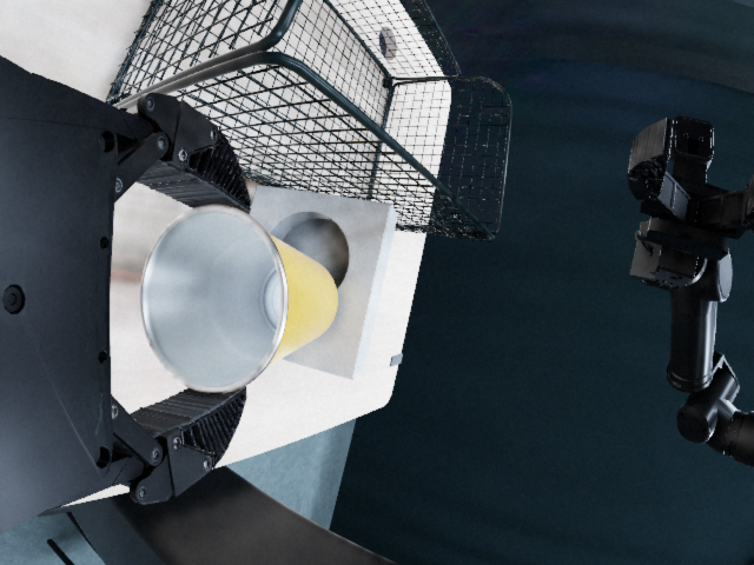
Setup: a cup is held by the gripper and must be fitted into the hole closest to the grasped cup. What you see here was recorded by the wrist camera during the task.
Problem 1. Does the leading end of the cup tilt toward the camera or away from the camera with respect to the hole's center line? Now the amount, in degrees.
Toward, 0.3°

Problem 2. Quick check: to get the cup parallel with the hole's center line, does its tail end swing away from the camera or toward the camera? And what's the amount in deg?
Toward, 0.3°
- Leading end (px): (298, 299)
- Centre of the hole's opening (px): (303, 257)
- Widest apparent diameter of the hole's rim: 94 px
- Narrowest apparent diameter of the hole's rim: 86 px
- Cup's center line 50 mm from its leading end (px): (265, 299)
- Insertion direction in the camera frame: [0.19, 0.05, 0.98]
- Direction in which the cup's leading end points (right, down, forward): [0.20, 0.05, 0.98]
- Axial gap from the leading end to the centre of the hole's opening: 1.6 mm
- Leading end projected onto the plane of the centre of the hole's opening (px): (299, 299)
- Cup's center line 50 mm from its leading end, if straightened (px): (265, 299)
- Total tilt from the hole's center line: 0.3°
